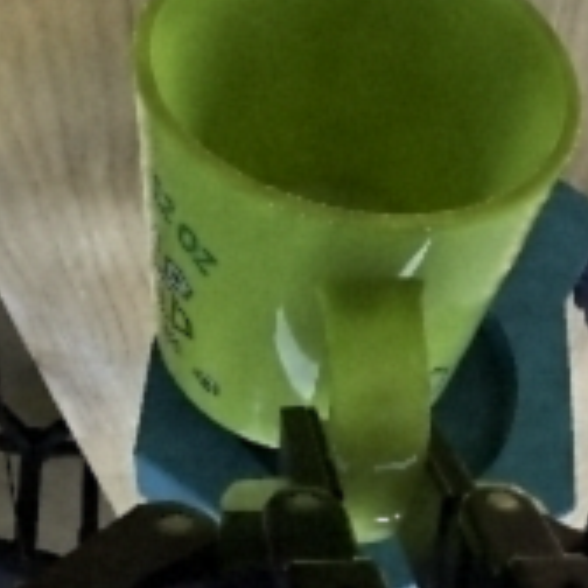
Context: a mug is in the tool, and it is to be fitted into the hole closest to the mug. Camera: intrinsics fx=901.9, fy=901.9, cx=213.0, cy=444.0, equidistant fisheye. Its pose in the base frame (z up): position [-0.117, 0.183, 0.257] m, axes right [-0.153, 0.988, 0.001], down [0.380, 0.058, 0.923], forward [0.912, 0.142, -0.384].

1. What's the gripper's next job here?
Shift the mug 2.08 cm right. Then guide it straight in.

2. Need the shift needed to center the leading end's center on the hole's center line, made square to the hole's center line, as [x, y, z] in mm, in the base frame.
[-2.2, 19.0, 8.2]

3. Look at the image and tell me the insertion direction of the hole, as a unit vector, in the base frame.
[0.99, 0.11, 0.00]

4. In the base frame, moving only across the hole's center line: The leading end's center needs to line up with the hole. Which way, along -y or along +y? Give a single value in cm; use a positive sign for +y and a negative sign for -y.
1.90

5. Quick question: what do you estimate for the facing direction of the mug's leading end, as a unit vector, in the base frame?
[0.99, 0.13, 0.01]

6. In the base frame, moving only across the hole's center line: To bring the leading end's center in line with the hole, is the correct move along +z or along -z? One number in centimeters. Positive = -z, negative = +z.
-0.82

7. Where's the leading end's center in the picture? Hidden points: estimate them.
(309, 311)

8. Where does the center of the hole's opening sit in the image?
(370, 364)

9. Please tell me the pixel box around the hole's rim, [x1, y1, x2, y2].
[214, 236, 517, 512]

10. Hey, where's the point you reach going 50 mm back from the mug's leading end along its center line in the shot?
(333, 196)

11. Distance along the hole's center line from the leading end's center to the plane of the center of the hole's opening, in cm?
1.40 cm

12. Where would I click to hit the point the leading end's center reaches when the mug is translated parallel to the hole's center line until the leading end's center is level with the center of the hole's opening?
(302, 337)
